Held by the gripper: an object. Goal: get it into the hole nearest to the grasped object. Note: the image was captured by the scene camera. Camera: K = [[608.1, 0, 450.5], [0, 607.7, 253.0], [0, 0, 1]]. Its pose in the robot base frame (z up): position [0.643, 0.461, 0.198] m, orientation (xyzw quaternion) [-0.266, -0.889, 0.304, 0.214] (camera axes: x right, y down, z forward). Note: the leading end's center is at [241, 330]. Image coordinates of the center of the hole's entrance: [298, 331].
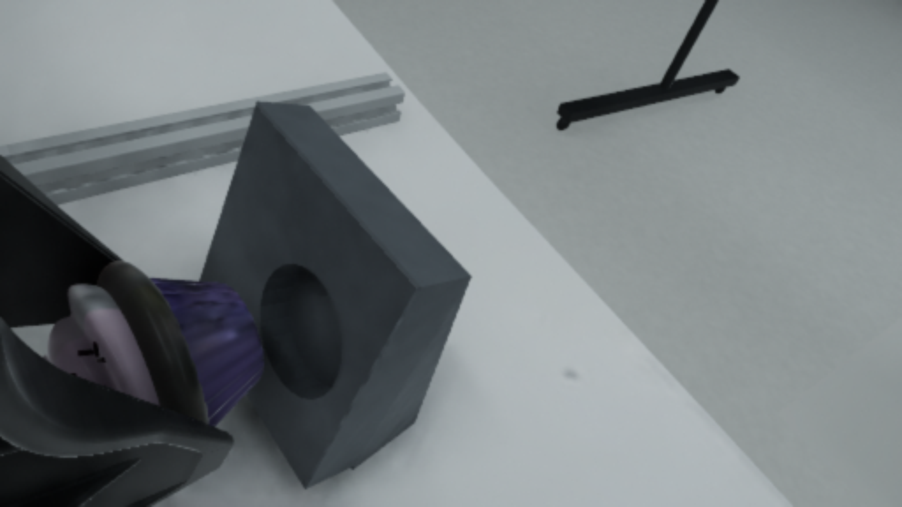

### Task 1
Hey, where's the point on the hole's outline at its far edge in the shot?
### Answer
[262, 339]
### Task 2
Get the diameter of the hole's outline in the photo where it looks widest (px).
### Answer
138 px
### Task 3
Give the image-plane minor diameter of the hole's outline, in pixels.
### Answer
79 px
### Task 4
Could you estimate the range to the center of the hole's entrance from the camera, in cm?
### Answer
19.0 cm
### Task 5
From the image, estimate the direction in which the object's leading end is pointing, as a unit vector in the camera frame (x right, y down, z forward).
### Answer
[0.73, -0.29, 0.61]
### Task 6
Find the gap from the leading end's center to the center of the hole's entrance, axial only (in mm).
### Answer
16.3 mm
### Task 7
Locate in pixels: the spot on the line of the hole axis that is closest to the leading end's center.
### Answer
[249, 343]
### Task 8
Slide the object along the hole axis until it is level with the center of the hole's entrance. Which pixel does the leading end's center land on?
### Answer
[290, 319]
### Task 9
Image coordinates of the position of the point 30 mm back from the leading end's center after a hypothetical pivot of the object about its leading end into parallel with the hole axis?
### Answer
[130, 355]
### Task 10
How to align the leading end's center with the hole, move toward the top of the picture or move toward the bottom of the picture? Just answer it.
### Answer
down
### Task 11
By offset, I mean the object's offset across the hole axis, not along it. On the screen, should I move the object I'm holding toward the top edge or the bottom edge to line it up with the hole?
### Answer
bottom
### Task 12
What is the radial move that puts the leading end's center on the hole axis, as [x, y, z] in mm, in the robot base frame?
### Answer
[0.0, 4.9, -0.1]
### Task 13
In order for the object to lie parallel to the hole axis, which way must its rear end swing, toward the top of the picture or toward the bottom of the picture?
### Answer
up
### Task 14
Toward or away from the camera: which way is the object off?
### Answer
Away from the camera
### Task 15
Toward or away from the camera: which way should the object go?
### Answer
Toward the camera
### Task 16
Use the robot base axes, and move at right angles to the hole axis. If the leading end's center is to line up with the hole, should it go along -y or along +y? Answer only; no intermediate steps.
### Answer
+y
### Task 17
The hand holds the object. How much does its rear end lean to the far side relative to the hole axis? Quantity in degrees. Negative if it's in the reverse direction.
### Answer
10.9
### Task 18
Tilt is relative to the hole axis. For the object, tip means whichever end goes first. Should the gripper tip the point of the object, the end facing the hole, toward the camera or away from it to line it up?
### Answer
Away from it
